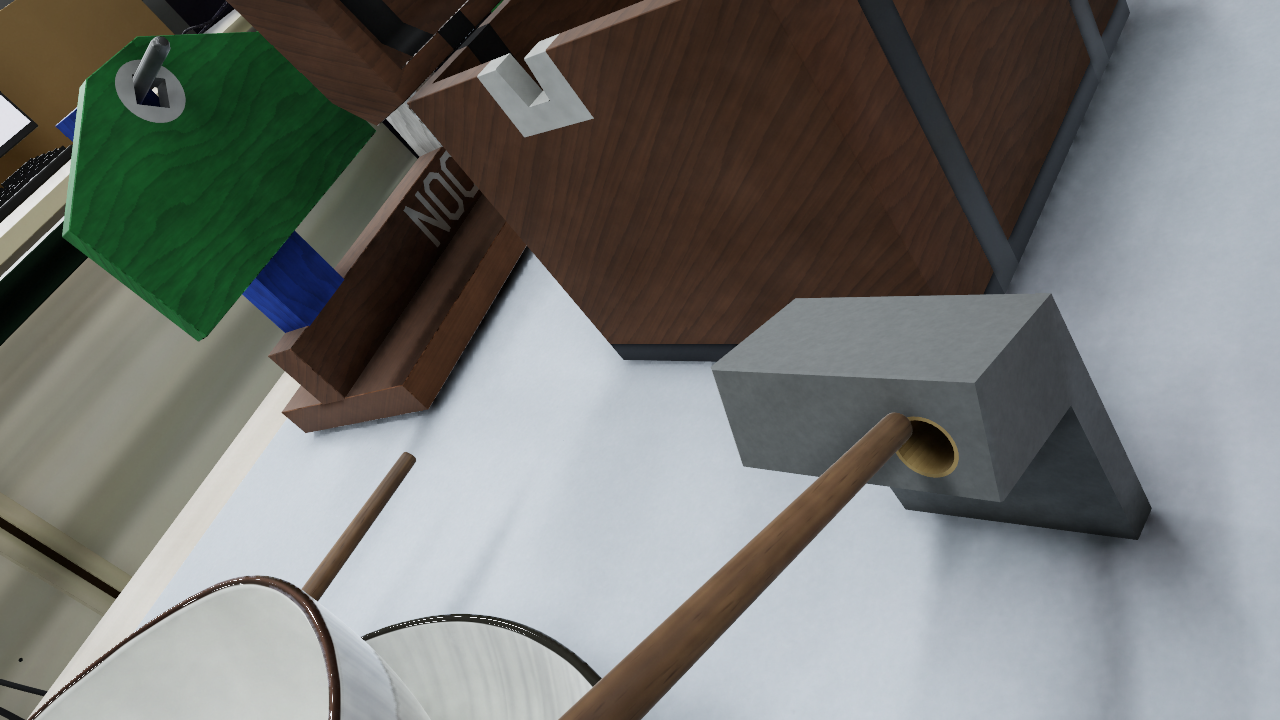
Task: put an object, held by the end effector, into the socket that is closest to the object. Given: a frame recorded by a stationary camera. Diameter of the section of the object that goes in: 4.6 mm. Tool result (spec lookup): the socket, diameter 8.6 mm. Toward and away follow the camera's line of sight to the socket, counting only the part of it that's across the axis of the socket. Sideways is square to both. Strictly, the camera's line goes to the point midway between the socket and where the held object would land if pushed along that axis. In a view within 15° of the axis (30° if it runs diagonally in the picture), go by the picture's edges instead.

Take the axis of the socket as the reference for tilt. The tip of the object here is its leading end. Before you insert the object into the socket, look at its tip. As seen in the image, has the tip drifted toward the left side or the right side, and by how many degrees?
The right side, 2 degrees

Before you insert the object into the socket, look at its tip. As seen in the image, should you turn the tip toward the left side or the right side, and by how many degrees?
The left side, 2 degrees

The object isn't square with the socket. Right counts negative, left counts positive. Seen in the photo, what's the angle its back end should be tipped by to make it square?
-2°

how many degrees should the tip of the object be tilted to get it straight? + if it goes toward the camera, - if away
+2°

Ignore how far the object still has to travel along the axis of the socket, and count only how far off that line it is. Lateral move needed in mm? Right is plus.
4.4 mm

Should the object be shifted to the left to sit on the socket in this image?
No

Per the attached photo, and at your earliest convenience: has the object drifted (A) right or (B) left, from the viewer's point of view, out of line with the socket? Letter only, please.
B

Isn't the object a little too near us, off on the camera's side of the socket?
Yes
